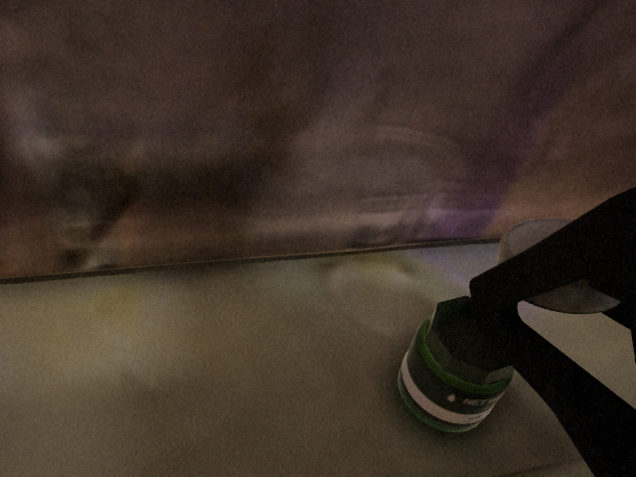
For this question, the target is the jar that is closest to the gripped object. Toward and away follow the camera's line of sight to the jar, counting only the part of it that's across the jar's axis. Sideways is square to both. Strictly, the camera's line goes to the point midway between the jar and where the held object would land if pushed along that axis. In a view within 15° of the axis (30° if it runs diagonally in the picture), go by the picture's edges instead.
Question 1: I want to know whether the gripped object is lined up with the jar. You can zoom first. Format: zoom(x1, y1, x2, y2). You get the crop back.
zoom(306, 147, 636, 477)
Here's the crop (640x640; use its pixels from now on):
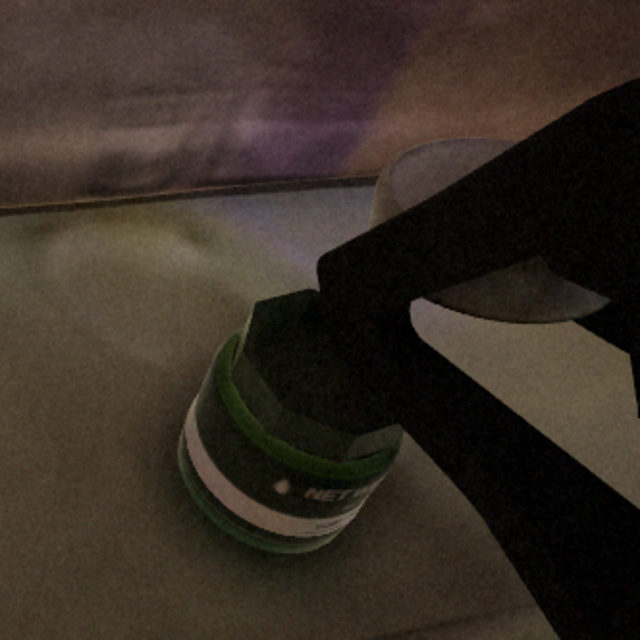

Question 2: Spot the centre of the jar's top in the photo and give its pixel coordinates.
(332, 358)

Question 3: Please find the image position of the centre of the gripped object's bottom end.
(490, 252)

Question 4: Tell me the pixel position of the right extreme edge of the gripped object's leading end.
(621, 288)

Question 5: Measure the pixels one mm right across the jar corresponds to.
7.4

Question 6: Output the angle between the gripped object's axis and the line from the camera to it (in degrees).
58

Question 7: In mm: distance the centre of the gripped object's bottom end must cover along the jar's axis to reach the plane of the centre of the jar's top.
21.0 mm

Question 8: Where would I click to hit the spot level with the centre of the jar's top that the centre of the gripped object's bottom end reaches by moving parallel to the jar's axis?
(426, 351)

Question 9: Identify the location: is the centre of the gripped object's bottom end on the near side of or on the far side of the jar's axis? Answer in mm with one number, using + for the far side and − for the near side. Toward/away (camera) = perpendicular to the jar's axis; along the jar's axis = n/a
+11.6

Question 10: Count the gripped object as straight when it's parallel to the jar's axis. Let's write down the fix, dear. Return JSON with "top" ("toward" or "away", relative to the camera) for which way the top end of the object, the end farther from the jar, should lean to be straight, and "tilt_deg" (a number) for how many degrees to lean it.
{"top": "toward", "tilt_deg": 2}

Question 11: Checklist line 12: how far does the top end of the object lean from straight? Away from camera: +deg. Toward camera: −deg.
2°
